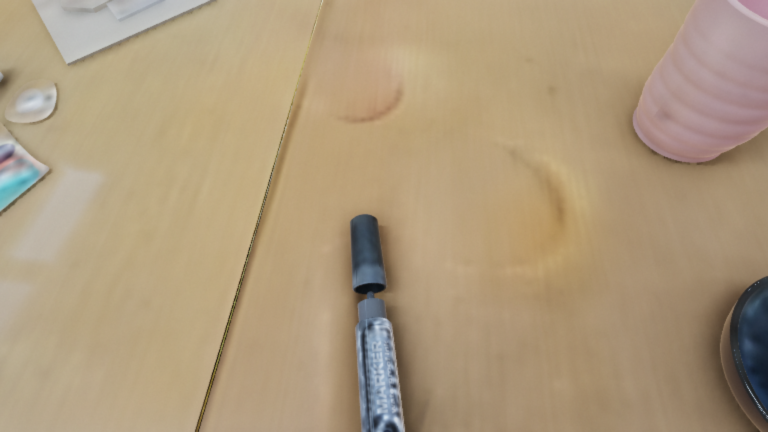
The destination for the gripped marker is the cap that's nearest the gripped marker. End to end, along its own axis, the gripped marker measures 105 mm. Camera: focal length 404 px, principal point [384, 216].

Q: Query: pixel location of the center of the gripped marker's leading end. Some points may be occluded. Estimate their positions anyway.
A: [370, 291]

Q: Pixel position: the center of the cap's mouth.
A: [370, 288]

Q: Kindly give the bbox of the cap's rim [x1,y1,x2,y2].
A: [355, 283, 384, 293]

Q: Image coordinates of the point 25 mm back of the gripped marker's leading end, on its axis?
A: [374, 336]

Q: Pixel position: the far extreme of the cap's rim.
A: [370, 293]

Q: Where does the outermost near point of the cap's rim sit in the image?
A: [369, 283]

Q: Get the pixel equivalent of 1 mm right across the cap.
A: 1.8

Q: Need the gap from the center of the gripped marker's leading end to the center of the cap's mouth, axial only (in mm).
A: 1.9

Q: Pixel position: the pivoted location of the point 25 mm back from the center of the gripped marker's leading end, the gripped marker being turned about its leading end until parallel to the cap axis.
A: [374, 338]

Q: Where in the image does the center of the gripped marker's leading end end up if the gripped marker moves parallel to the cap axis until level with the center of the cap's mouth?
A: [370, 288]

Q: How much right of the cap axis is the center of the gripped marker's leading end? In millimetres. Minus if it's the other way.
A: 0.0

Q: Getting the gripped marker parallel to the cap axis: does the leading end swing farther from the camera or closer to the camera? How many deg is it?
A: 6 degrees closer

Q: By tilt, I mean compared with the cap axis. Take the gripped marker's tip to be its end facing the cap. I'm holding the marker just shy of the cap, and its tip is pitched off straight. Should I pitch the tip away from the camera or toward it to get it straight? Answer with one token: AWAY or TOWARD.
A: TOWARD
